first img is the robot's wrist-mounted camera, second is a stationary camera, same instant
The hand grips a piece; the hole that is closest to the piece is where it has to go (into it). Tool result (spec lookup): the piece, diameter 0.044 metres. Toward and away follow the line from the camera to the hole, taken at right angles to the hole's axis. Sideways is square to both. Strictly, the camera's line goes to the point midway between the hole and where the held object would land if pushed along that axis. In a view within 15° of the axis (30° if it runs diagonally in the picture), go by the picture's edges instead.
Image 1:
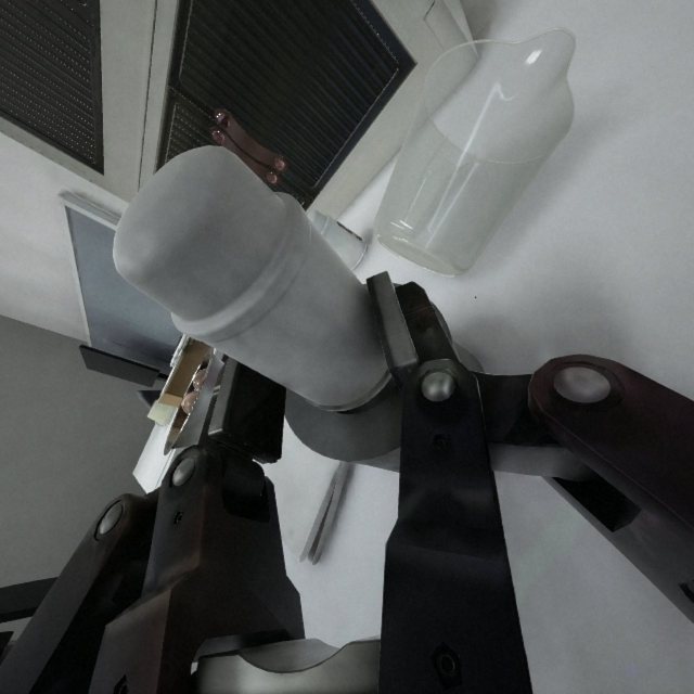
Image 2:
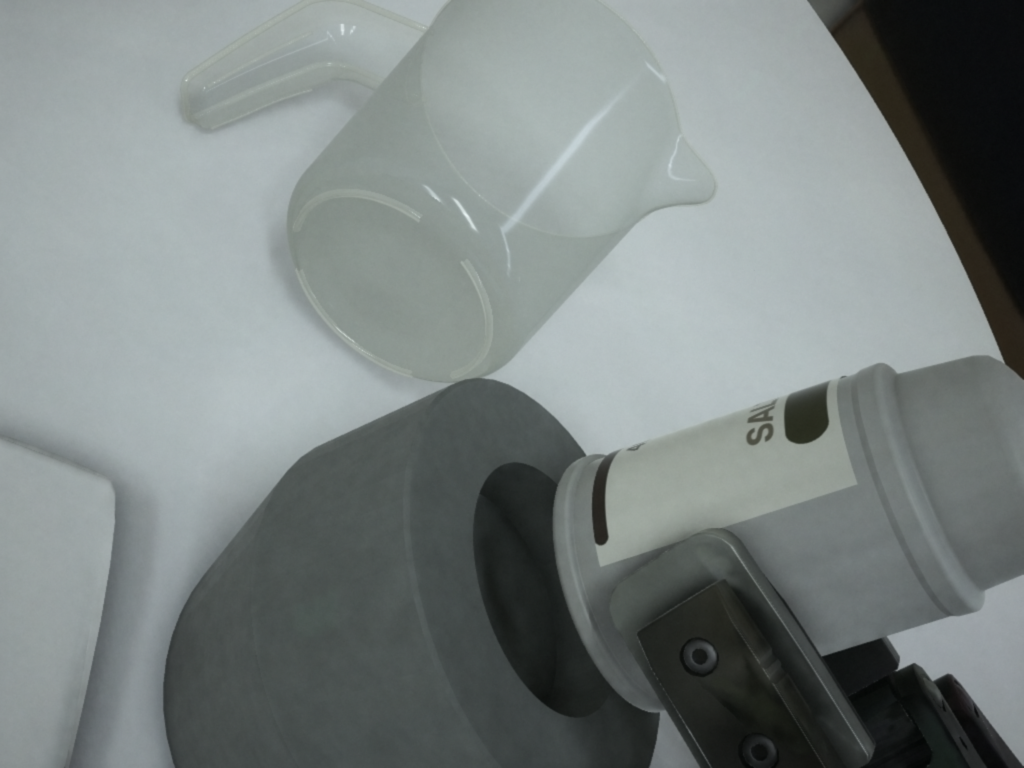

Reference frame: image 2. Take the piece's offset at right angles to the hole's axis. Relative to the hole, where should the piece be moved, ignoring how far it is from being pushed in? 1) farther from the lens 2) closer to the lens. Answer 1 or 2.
2

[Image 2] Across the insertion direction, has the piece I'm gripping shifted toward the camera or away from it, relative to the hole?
It has shifted away from the camera.

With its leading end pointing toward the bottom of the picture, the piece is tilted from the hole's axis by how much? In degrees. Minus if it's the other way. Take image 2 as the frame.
-1
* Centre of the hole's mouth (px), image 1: (353,359)
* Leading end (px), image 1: (344,353)
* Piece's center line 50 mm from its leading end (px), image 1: (242,268)
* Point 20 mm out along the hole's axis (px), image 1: (328,338)
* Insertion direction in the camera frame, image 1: [0.46, 0.41, 0.78]
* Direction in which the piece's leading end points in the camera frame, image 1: [0.46, 0.40, 0.79]
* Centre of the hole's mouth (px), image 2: (551,584)
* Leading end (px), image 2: (620,581)
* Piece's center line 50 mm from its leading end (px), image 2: (911,492)
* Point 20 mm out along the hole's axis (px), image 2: (651,551)
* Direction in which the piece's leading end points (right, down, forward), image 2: [-0.82, 0.35, 0.46]
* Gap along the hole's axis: 12 mm
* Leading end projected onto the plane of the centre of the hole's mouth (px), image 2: (561,600)
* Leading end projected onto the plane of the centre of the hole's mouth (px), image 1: (358,364)

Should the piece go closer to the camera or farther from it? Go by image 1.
Farther
